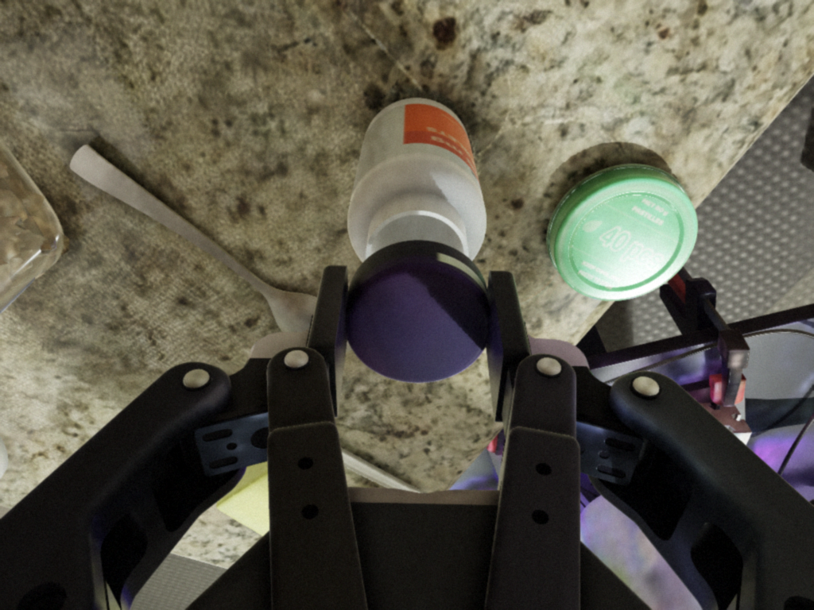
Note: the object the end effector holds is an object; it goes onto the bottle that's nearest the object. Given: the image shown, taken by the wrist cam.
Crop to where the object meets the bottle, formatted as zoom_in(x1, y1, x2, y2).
zoom_in(260, 120, 550, 410)
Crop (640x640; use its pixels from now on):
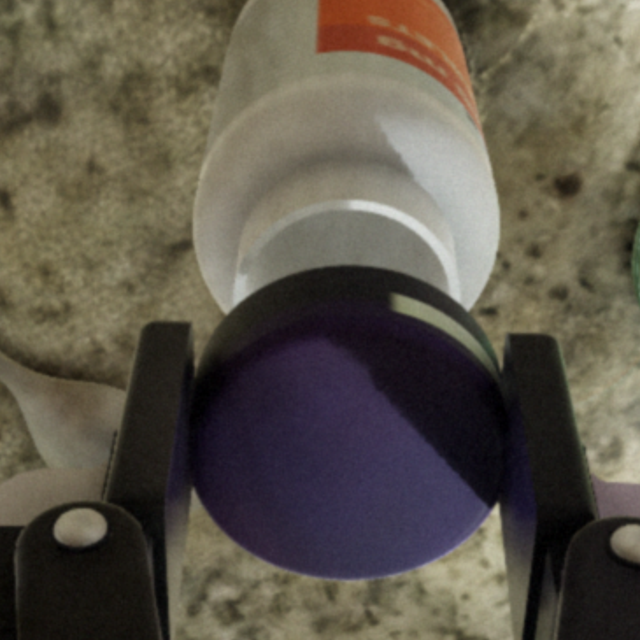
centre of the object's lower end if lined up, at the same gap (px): (347, 411)
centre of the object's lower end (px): (348, 398)
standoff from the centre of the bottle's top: 28.4 mm
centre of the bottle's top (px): (346, 303)

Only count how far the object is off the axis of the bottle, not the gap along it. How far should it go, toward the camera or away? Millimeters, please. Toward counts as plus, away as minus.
-2.0 mm
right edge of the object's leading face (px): (502, 397)
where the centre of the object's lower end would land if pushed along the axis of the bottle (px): (347, 292)
